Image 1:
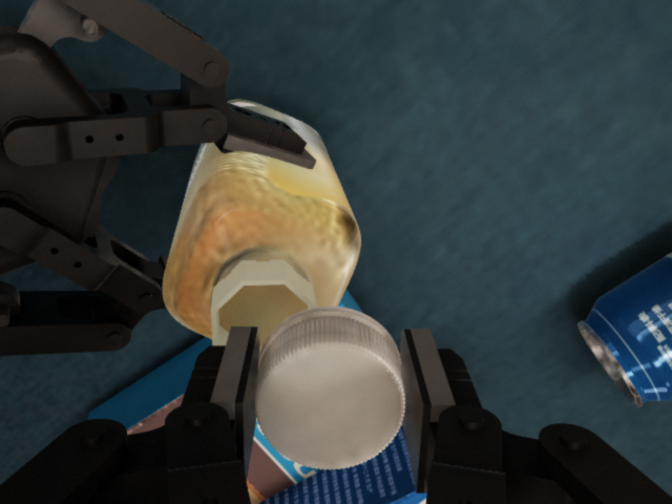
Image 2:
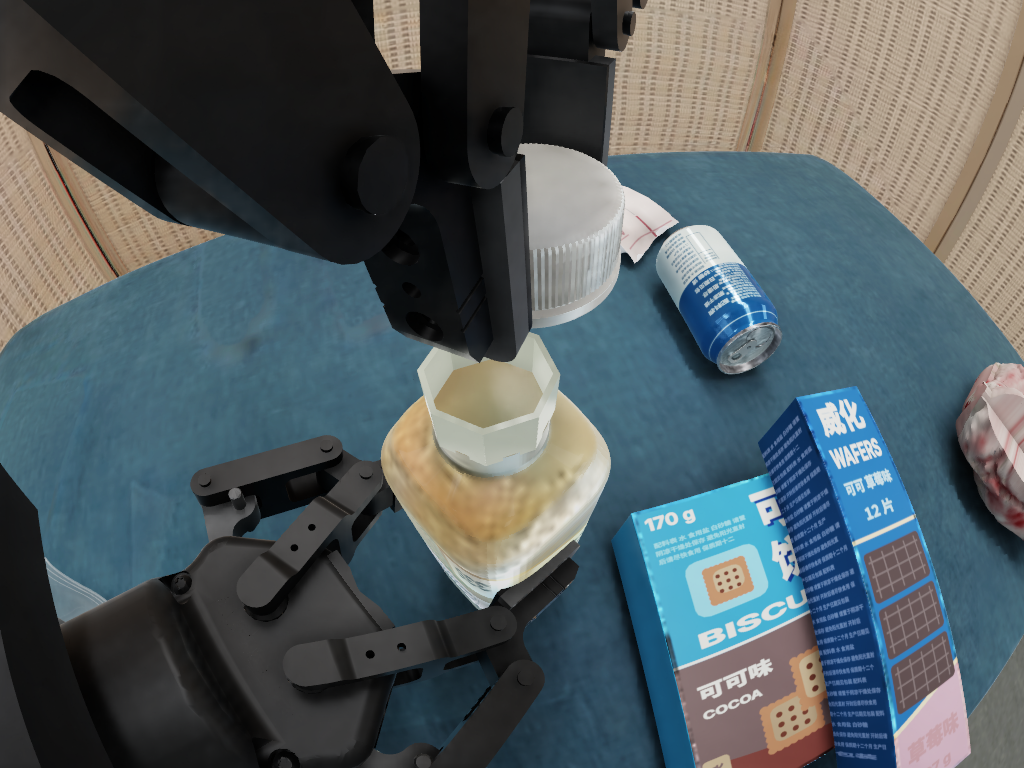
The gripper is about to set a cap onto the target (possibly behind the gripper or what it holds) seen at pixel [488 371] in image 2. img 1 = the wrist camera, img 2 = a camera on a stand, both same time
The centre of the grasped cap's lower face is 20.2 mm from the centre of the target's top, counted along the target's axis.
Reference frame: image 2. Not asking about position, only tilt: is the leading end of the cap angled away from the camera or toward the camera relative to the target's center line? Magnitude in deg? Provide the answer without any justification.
Away, 4°
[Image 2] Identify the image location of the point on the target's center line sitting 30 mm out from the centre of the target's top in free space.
(481, 262)
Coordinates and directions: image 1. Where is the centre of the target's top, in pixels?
(265, 327)
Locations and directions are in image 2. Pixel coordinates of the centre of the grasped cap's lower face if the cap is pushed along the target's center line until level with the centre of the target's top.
(526, 326)
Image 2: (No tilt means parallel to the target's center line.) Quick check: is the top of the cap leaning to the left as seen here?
Yes.
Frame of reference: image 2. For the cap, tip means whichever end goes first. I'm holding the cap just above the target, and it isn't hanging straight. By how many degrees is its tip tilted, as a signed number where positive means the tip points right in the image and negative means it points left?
3°
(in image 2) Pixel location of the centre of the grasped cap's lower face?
(528, 259)
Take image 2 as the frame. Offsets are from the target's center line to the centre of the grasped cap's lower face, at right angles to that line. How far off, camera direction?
13 mm too far from the camera.
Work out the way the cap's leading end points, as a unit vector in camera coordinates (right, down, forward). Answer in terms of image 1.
[-0.03, -0.36, 0.93]
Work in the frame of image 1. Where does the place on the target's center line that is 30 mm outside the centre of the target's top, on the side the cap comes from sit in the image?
(269, 386)
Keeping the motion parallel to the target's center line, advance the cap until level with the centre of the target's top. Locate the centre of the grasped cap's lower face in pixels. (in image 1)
(321, 333)
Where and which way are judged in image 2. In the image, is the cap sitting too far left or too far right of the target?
Right
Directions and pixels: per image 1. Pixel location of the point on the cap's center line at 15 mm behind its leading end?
(330, 403)
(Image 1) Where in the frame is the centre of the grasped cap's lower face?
(329, 370)
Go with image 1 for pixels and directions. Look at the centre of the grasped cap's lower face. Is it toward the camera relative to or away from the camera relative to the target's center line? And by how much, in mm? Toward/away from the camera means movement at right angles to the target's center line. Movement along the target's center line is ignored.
Away, 4 mm
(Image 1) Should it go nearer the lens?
Yes
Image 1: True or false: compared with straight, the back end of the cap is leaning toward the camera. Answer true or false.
true
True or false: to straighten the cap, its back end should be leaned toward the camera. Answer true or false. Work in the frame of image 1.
false
